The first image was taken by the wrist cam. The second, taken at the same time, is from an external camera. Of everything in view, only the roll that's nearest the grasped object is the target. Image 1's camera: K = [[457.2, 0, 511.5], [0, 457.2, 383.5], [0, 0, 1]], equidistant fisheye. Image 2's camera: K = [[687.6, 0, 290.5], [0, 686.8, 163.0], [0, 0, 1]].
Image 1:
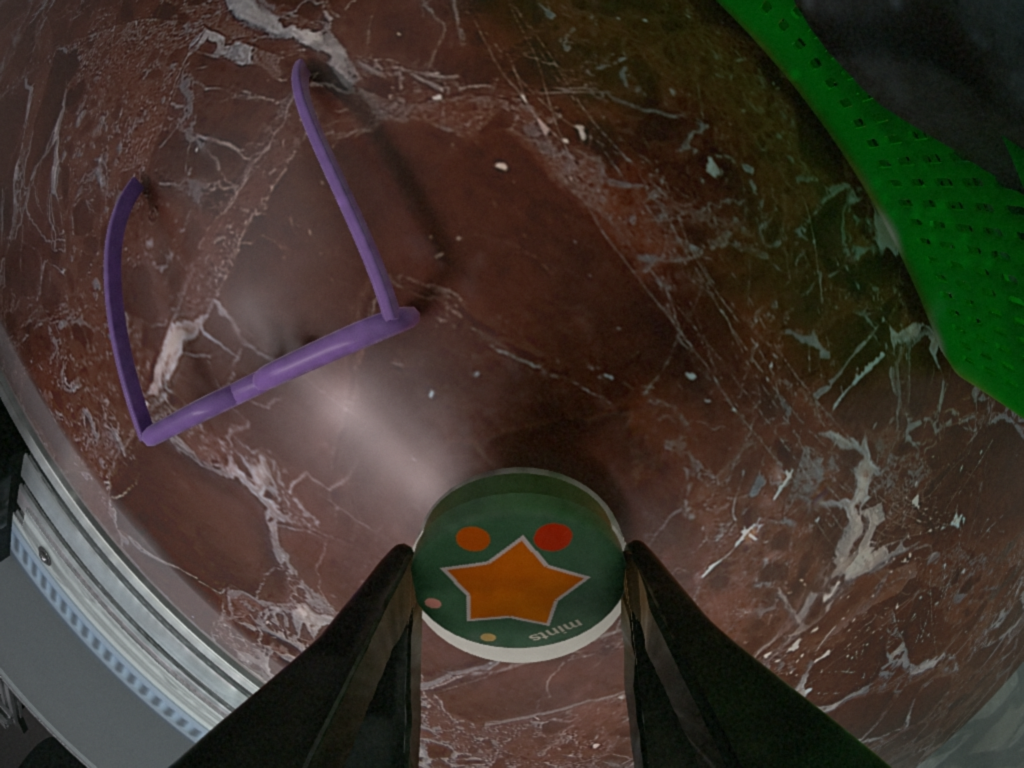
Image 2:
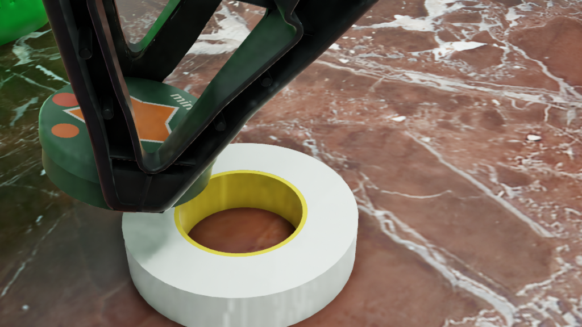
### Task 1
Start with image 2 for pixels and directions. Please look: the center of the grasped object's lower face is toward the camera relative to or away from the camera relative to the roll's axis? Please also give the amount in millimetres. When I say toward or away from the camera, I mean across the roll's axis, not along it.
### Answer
Toward, 1 mm

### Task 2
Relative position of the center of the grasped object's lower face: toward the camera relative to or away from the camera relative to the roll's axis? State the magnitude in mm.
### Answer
Toward, 1 mm

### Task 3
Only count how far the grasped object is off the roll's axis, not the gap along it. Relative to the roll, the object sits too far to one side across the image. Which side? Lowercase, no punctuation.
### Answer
left

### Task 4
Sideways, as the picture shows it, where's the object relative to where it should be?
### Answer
Too far left

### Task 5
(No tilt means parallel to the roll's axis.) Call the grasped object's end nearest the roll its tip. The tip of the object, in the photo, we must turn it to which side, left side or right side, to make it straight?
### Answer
right

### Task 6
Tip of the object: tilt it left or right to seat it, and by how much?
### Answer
Right by 12°

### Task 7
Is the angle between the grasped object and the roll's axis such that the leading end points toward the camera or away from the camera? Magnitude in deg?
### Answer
Toward, 1°
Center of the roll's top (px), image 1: [519, 588]
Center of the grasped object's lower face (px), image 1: [518, 546]
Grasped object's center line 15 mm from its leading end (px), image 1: [518, 593]
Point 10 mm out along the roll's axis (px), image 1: [519, 608]
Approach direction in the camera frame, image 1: [0.02, -0.22, 0.98]
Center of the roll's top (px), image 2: [241, 210]
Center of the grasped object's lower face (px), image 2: [129, 163]
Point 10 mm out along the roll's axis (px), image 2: [240, 184]
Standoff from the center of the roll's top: 23 mm
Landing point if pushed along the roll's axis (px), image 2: [139, 224]
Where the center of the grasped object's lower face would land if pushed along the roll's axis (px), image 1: [518, 503]

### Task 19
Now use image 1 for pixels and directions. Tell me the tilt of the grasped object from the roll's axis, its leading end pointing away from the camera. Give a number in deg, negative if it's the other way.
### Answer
-12

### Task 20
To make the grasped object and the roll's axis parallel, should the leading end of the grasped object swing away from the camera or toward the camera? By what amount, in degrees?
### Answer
Away, 12°
